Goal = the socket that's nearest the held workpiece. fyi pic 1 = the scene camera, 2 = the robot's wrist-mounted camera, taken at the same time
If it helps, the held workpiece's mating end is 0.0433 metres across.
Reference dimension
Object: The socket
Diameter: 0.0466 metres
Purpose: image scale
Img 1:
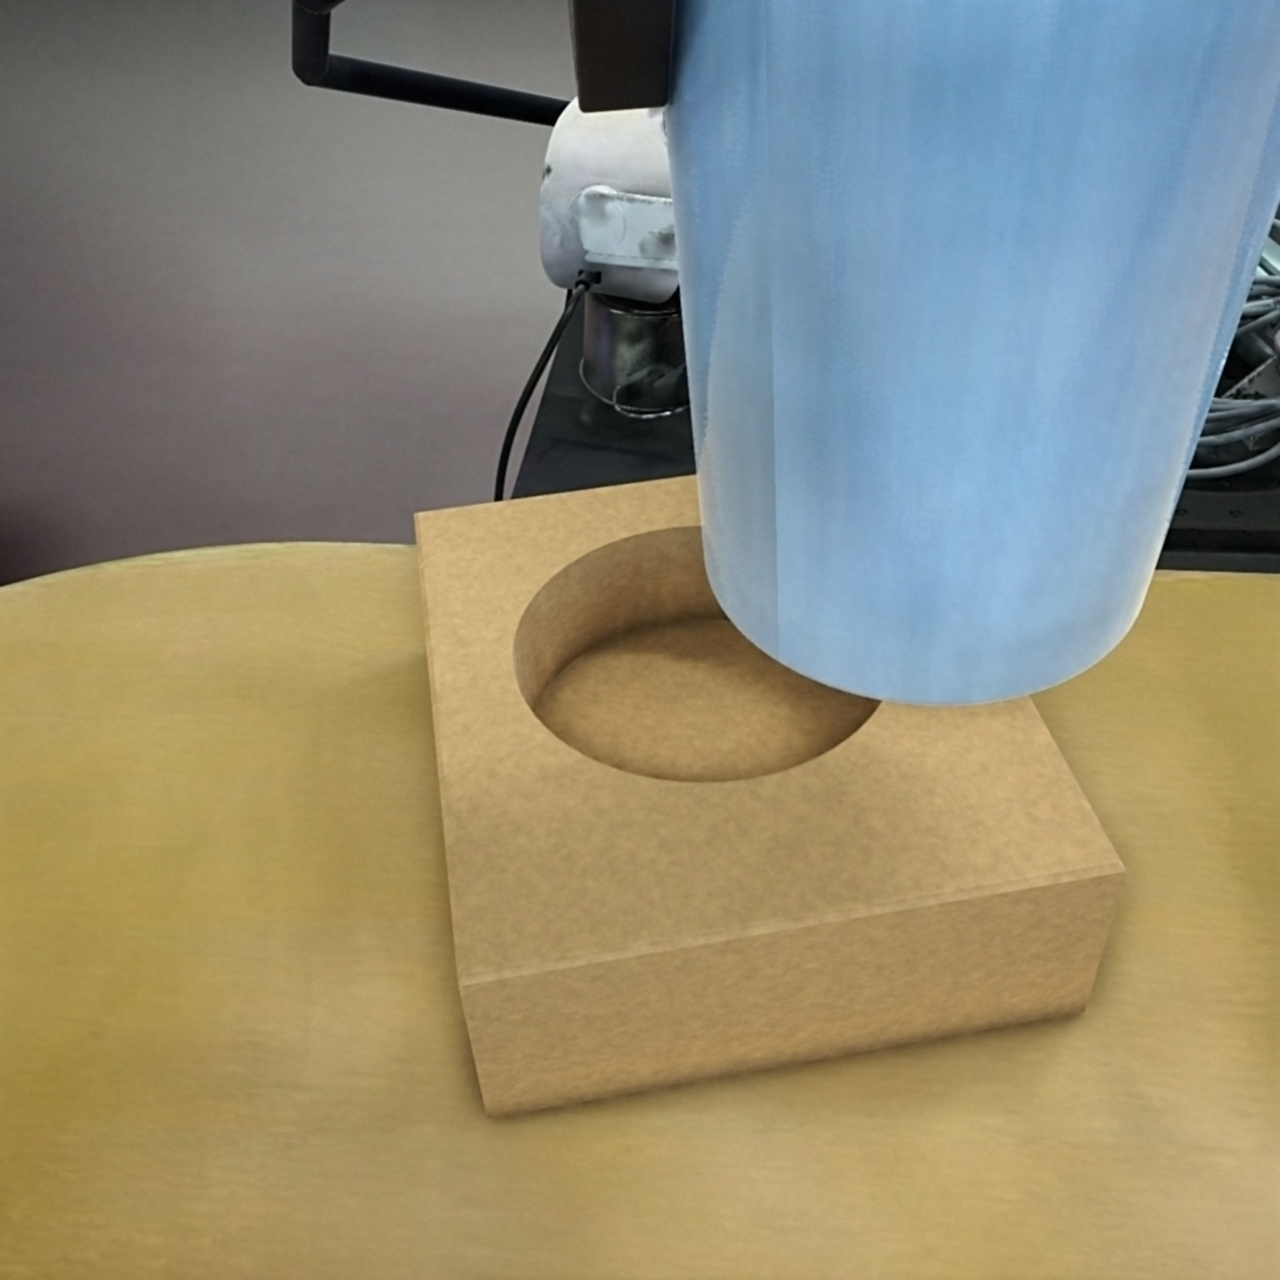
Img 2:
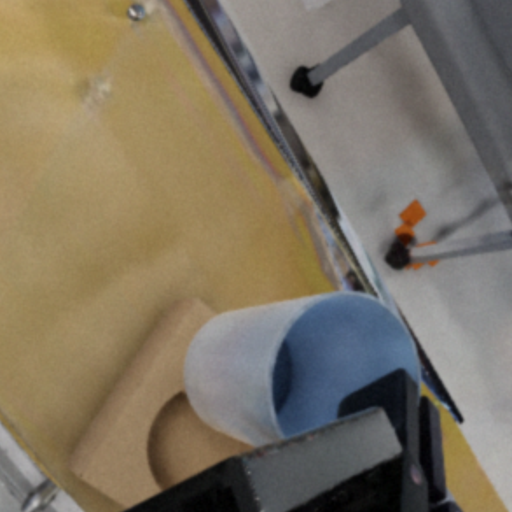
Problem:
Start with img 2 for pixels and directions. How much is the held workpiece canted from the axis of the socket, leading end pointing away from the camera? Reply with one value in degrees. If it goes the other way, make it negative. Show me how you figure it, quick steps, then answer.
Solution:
Leading end at (239, 372)
50 mm back along its center line: (319, 381)
If it were straight, that would be at (317, 382)
The difference has a component of 1.5 px away from the camera
At about 3.08 px/mm, that's 1.5 / 3.08 = 0.5 mm
Its tail end leans asin(0.5 / 50) = 1° that way, so its leading end points towards the camera
=> -1
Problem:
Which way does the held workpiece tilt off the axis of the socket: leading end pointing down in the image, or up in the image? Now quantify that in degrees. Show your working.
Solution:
Leading end at (239, 372)
50 mm back along its center line: (319, 381)
If it were straight, that would be at (317, 382)
The difference has a component of 1.4 px up in the image
At about 3.64 px/mm, that's 1.4 / 3.64 = 0.4 mm
Its tail end leans asin(0.4 / 50) = 0° that way
=> 0 deg
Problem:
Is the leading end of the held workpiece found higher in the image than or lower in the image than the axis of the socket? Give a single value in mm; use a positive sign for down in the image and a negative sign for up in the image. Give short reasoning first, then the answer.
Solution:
Leading end at (239, 372), socket at (205, 447)
Gap along the axis ≈ 28.6 mm
Pushed straight in, it lands at (206, 368)
Its miss has a component of 76.7 px up in the image
Scale that way ≈ 2.69 px/mm
Offset = 76.7 / 2.69 = 28.5 mm
=> -28.5
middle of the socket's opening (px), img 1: (703, 641)
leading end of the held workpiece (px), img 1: (919, 559)
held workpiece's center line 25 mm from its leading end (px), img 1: (946, 330)
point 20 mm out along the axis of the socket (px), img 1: (701, 508)
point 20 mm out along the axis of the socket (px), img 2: (227, 455)
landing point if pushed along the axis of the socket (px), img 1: (895, 762)
